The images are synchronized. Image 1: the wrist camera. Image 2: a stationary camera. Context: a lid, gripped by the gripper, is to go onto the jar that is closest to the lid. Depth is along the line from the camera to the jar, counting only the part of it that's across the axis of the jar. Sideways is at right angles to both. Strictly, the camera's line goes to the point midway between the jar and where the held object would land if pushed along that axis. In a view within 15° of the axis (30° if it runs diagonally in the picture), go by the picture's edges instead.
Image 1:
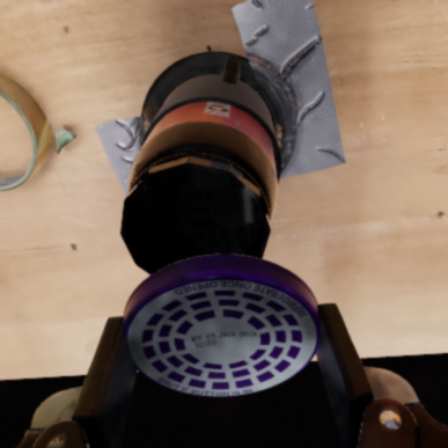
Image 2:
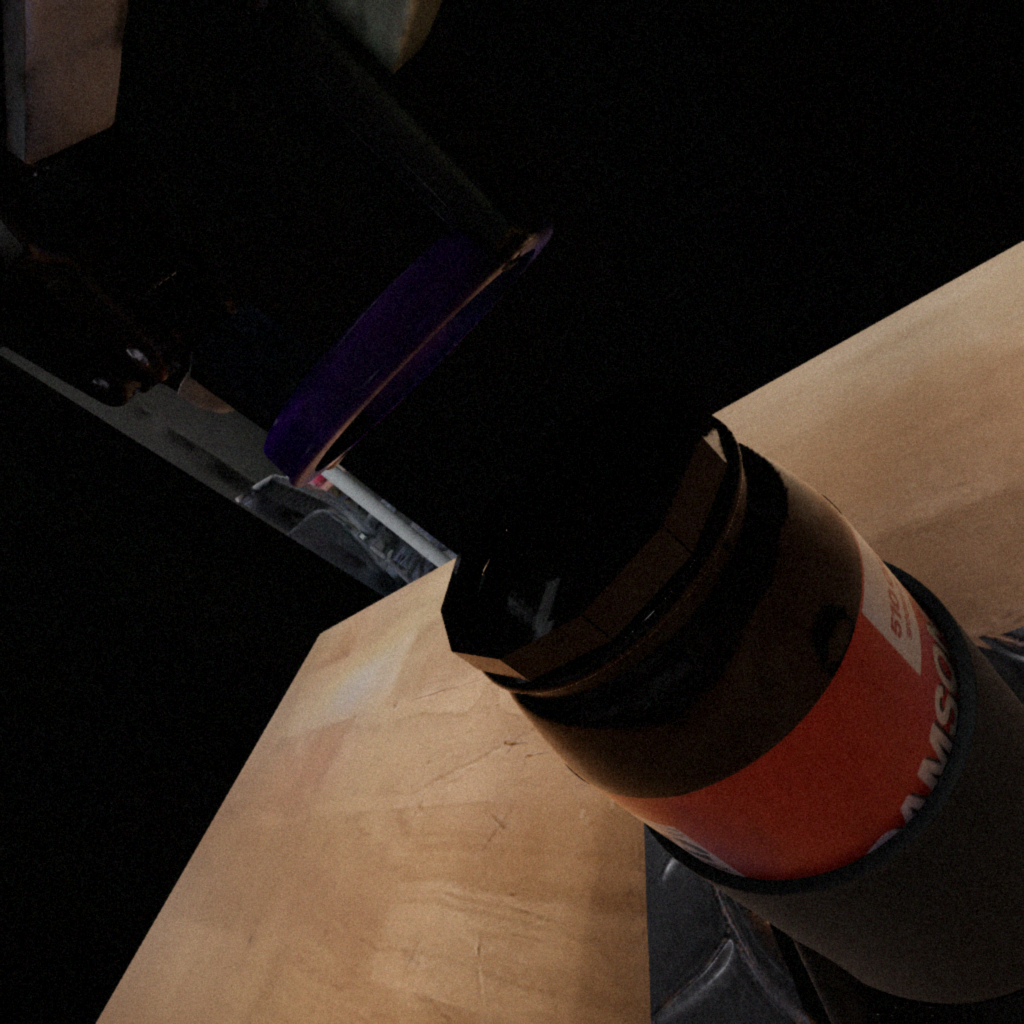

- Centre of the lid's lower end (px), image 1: [222, 323]
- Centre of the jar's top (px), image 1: [194, 232]
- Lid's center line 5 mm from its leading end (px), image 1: [222, 336]
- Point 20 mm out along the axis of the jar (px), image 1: [188, 263]
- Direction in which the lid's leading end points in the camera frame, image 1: [-0.03, -0.56, 0.83]
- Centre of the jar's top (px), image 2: [553, 508]
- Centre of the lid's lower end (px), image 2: [425, 364]
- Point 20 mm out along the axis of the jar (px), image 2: [471, 434]
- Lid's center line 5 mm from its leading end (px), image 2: [406, 344]
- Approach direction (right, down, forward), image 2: [0.71, 0.60, 0.36]
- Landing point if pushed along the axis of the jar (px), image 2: [537, 466]
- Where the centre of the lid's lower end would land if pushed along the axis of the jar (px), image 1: [225, 267]
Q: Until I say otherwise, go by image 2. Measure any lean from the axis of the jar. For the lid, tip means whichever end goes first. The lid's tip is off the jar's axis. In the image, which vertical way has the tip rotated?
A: Down
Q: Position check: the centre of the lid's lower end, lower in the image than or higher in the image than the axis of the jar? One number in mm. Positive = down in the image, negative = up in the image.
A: -4
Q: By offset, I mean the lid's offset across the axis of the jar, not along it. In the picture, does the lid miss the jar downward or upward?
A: It misses upward in the picture.
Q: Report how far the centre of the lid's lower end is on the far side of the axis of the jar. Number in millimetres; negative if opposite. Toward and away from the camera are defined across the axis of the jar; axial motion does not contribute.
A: 21
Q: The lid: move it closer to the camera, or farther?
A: Closer
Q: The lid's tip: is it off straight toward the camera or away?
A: Toward, by 8.9°.
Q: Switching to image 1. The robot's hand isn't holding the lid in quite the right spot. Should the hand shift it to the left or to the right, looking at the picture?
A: It should shift it to the left.
